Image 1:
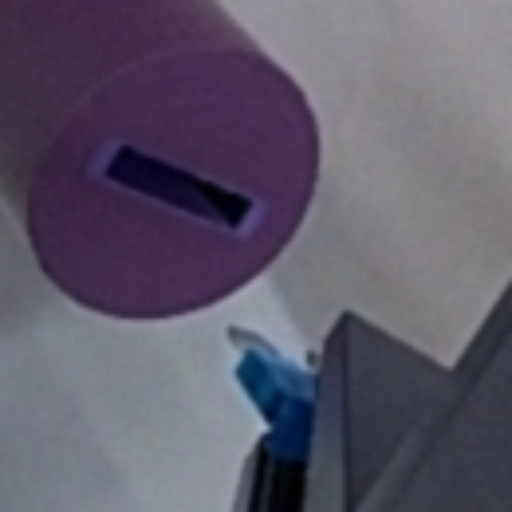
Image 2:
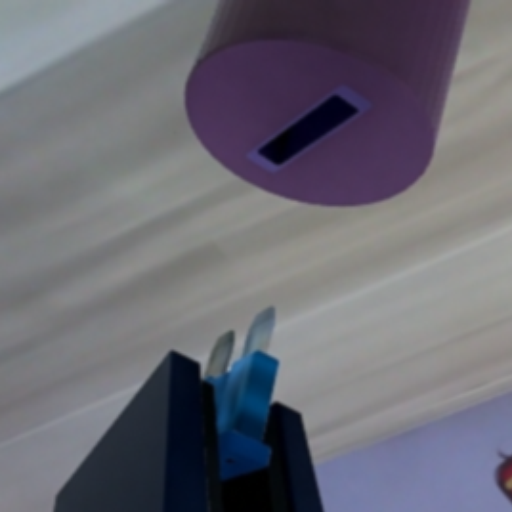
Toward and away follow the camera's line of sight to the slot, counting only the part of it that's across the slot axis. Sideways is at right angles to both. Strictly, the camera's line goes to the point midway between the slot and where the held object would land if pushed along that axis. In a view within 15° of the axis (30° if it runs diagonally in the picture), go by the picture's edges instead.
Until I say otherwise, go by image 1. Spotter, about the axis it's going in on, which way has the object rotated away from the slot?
Counterclockwise
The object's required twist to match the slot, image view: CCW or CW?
CW
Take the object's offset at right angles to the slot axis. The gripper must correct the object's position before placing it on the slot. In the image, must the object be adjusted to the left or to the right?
To the right
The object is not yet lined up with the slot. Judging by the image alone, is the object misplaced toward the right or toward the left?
Toward the left
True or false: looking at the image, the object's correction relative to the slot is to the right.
True
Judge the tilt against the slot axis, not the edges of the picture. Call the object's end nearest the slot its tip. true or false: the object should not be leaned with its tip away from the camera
true
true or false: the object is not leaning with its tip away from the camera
false
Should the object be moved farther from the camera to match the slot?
Yes
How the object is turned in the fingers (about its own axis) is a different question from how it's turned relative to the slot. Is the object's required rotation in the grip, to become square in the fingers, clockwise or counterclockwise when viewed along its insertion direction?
Clockwise
